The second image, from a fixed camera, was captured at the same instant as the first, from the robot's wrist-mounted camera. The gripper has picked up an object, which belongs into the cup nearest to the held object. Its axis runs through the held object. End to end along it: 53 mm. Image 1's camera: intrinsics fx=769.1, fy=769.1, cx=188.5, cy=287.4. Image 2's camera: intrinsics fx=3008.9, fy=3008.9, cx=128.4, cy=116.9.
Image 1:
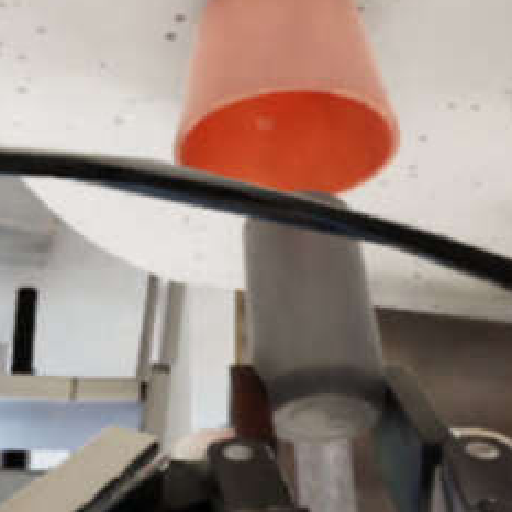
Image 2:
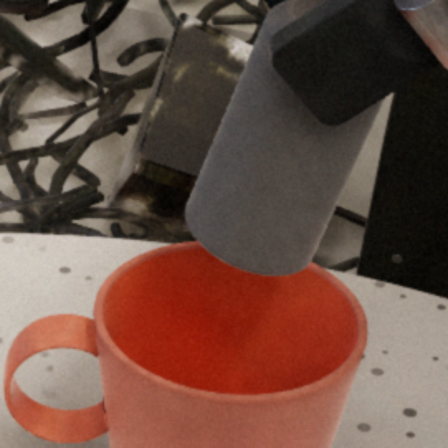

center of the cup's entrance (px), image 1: [285, 155]
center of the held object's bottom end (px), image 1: [298, 224]
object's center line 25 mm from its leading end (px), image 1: [308, 307]
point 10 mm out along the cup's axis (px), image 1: [287, 189]
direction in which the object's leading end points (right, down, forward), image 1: [-0.01, -0.80, 0.60]
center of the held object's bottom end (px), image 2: [245, 240]
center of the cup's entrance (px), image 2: [230, 316]
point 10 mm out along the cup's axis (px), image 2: [235, 276]
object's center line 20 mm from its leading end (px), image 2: [280, 161]
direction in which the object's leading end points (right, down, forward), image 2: [-0.33, 0.81, 0.48]
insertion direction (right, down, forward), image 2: [-0.07, 0.85, 0.52]
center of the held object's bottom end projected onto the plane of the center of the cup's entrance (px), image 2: [237, 321]
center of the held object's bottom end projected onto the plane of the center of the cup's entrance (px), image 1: [293, 152]

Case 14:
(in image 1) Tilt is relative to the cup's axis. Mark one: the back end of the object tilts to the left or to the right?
right

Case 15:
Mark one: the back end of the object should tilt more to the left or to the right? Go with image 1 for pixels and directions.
left

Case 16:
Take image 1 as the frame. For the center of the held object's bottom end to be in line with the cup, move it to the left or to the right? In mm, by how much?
2.1 mm left

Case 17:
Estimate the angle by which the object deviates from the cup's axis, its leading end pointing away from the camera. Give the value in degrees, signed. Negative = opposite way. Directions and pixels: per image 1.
15.3

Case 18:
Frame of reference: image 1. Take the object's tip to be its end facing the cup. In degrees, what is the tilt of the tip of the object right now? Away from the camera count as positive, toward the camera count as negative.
+15.3°

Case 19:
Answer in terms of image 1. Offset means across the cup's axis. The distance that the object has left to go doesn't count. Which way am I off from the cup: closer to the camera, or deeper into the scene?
Closer to the camera.
